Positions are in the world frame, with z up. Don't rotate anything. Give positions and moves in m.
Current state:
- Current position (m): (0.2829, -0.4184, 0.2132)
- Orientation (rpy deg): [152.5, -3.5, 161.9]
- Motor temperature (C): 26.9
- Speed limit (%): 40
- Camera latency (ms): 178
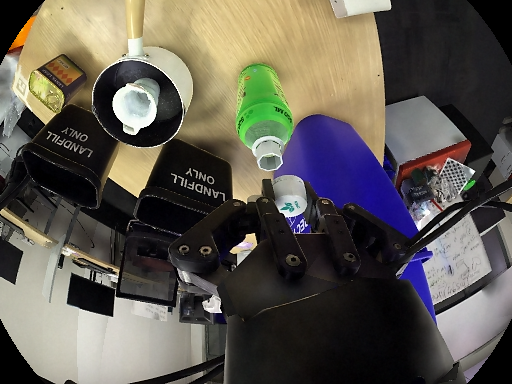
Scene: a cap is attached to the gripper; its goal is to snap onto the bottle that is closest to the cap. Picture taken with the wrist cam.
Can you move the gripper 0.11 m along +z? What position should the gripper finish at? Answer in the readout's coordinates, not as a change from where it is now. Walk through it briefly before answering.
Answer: Now at (0.2829, -0.4184, 0.2132)
Move by (0.0000, 0.0000, 0.1100)
x: 0.2829 + 0.0000 = 0.2829
y: -0.4184 + 0.0000 = -0.4184
z: 0.2132 + 0.1100 = 0.3232
Answer: (0.2829, -0.4184, 0.3232)

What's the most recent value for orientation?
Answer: [152.5, -3.5, 161.9]
